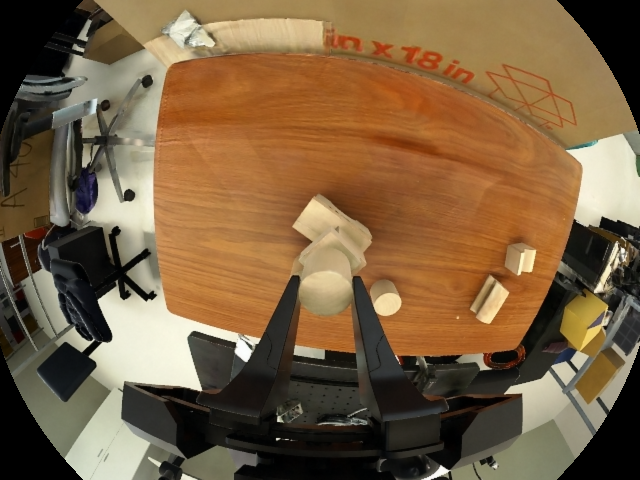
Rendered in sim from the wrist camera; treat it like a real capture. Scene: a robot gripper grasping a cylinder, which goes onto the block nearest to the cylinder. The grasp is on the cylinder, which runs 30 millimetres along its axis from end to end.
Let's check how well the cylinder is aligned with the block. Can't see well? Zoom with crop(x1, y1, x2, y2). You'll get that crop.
crop(270, 190, 400, 320)
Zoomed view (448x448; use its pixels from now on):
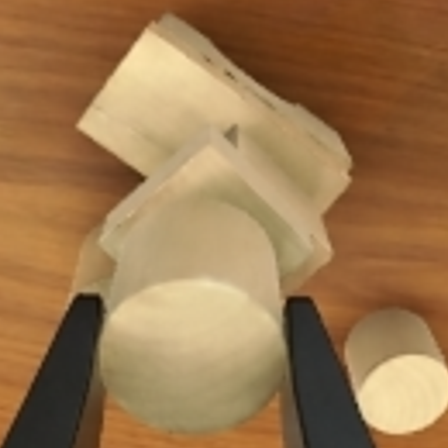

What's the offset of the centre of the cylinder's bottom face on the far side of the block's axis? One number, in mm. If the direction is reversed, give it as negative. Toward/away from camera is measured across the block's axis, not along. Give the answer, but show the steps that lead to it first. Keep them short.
Leading end at (197, 269), block at (206, 249)
Gap along the axis ≈ 2.4 mm
Pushed straight on, it lands at (197, 263)
Its miss has a component of 14.2 px farther from the camera
Scale that way ≈ 4.87 px/mm
Offset = 14.2 / 4.87 = 2.9 mm
=> 2.9

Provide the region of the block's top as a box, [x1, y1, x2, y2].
[95, 142, 317, 345]

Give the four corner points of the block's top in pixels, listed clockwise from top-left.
(95, 244), (210, 142), (317, 254), (202, 345)

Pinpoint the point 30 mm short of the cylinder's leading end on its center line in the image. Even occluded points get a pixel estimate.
(193, 361)

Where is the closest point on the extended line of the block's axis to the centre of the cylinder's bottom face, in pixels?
(206, 255)
